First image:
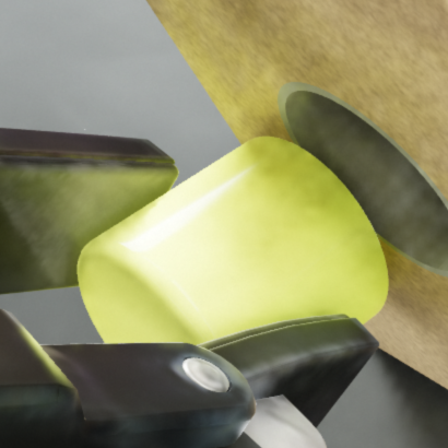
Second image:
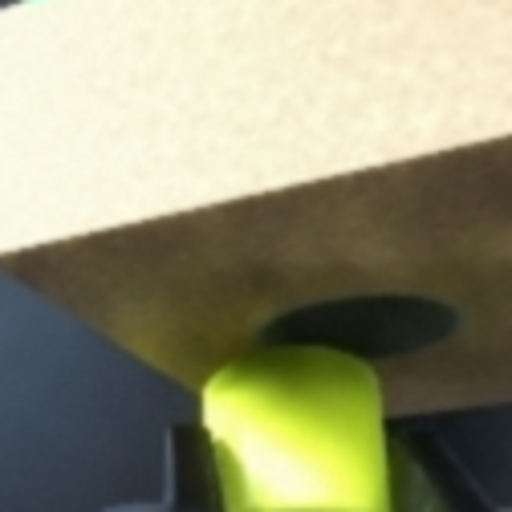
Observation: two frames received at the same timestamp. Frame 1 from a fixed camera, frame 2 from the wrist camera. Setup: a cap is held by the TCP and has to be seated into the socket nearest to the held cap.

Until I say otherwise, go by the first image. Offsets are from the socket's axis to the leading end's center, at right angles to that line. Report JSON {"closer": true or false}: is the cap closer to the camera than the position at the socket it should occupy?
{"closer": false}
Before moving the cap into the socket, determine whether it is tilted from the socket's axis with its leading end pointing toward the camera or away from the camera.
Away
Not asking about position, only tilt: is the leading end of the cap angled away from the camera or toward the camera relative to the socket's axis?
Away
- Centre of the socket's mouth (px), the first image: (374, 184)
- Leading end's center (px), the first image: (310, 230)
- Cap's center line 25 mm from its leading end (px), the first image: (176, 325)
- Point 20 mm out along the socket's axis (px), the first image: (269, 289)
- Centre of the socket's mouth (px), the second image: (356, 332)
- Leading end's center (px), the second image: (290, 394)
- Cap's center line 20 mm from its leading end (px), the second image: (296, 495)
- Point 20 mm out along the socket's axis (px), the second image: (363, 452)
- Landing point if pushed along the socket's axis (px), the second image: (289, 363)
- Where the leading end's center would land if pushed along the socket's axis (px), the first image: (338, 203)
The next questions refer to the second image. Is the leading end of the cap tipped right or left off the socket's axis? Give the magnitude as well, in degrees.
Left, 1°
